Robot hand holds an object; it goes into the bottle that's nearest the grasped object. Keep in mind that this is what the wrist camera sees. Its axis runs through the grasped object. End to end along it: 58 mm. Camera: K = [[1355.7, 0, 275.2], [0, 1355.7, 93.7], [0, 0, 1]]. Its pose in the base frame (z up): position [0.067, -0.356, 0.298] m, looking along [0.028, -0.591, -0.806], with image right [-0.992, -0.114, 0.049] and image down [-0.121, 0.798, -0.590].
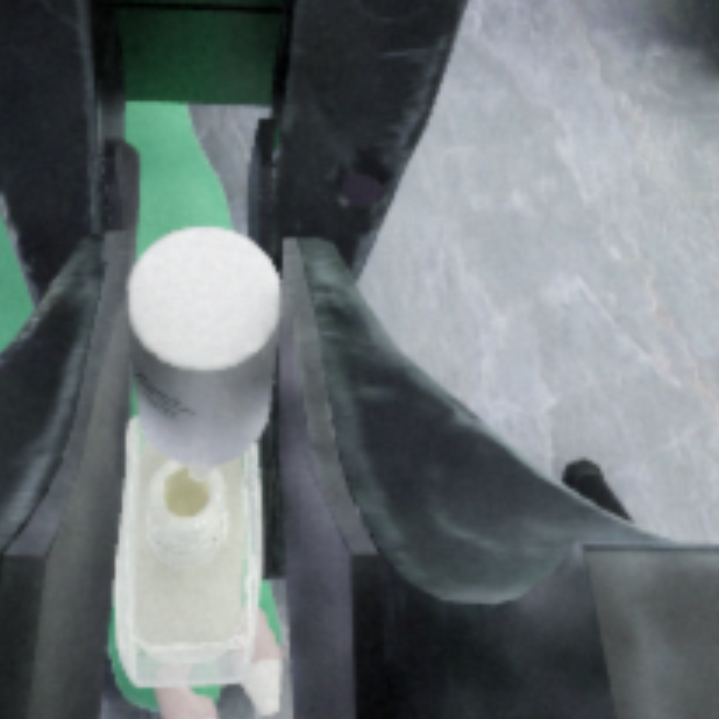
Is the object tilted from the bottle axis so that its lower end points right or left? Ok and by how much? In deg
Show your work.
Lower end at [203, 470]
50 mm back along its center line: [203, 326]
If it were straight, that would be at [206, 295]
The difference has a component of 2.9 px left
At about 9.67 px/mm, that's 2.9 / 9.67 = 0.3 mm
Its rear end leans asin(0.3 / 50) = 0° that way
=> 0°

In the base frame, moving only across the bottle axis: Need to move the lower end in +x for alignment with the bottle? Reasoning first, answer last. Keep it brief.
Move right ≈ -2.3 mm, along [-0.99, -0.15, 0.00]
Move away from the camera ≈ 0.0 mm, along [0.15, -0.99, 0.00]
x: -2.3 × -0.99 + 0.0 × 0.15 = 2.3 mm
=> yes

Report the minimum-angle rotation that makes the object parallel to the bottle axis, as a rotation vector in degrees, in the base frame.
[4, 0, 0]

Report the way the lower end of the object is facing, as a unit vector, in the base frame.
[0.00, -0.07, -1.00]

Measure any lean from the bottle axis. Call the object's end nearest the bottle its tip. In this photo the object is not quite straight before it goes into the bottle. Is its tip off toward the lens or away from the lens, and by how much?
Away from the lens, 4°

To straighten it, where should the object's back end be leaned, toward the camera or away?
It should be leaned away from the camera.
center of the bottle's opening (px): [186, 492]
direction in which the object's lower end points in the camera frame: [-0.05, 0.53, 0.85]
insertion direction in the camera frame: [-0.05, 0.59, 0.81]
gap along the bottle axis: 7.9 mm
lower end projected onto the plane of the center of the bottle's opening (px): [203, 491]
